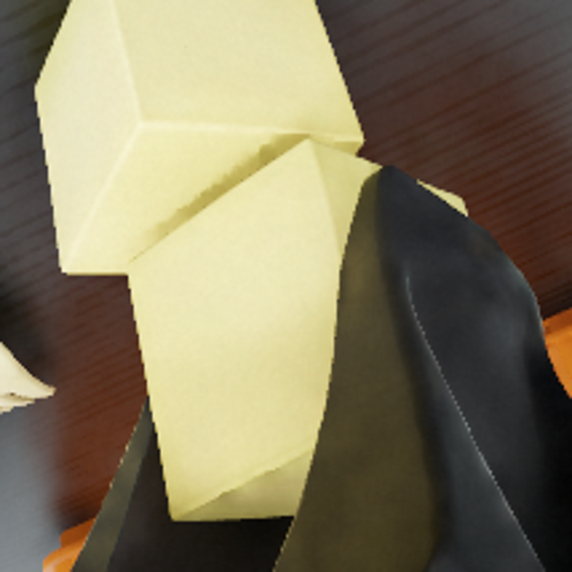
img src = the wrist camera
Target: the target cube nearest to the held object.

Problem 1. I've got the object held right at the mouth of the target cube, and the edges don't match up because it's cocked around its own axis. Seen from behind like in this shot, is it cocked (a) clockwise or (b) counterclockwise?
a
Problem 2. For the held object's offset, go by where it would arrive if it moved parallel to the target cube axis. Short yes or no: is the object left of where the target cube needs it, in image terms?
No
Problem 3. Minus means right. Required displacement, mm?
10 mm
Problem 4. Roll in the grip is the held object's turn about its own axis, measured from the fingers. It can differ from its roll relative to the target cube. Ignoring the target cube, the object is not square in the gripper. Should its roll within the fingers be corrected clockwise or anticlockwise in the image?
Anticlockwise
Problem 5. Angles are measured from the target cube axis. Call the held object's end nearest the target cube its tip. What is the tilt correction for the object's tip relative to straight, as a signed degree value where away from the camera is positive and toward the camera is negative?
+4°
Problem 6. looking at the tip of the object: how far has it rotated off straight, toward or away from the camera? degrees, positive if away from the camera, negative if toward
-4°
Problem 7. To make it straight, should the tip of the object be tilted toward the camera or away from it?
The tip should be tilted 4° away from the camera.
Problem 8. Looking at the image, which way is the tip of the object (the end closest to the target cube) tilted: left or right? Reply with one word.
right
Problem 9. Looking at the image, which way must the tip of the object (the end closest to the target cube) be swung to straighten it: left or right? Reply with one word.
left
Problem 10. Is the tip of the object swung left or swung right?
It's swung right.
